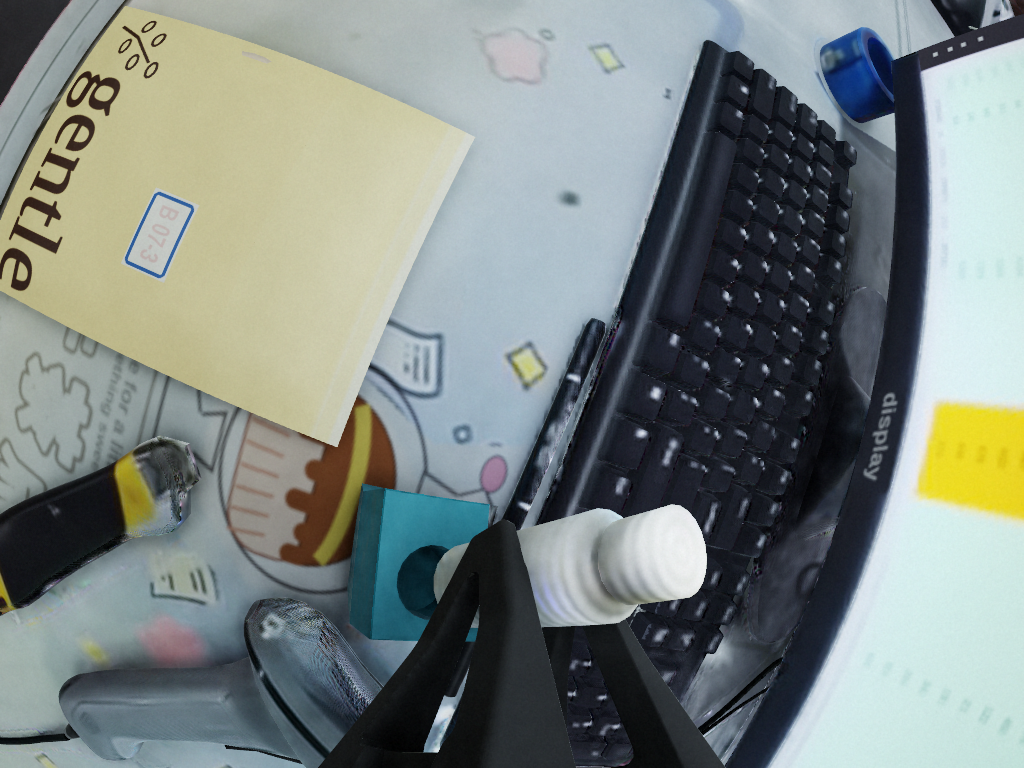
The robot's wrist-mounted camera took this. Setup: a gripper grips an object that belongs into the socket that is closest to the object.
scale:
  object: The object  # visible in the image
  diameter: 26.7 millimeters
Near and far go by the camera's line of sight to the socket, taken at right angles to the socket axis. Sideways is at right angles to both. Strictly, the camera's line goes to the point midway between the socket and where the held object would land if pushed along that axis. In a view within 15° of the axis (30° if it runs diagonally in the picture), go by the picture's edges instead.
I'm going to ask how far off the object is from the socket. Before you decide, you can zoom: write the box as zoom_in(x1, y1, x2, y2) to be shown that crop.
zoom_in(320, 358, 730, 768)
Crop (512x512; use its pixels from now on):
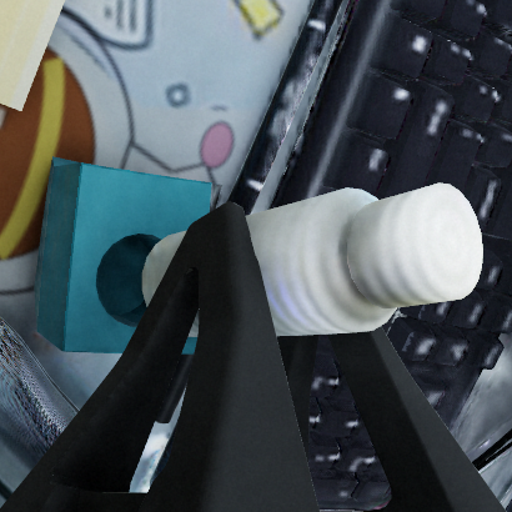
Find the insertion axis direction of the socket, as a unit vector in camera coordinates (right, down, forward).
[-0.54, 0.24, 0.81]
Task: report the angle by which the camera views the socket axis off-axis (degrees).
24 degrees
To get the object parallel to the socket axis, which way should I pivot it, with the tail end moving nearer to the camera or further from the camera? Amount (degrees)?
nearer, 2 degrees
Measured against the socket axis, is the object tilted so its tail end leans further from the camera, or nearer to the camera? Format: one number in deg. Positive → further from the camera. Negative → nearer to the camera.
2
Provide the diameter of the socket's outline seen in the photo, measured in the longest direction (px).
94 px
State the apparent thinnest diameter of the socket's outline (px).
87 px
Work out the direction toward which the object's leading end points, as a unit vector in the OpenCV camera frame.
[-0.60, 0.38, 0.70]
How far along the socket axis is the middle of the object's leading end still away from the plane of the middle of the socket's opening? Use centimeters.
2.6 cm
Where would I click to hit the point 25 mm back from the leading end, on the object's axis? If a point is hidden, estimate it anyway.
(245, 277)
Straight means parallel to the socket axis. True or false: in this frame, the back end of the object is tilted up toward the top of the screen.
True
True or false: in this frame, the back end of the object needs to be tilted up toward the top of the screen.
False
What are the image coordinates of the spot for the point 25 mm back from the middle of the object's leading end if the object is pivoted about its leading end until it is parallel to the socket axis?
(238, 296)
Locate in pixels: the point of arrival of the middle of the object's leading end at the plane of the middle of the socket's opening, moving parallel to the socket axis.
(143, 274)
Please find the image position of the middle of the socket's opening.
(141, 280)
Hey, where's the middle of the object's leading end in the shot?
(184, 284)
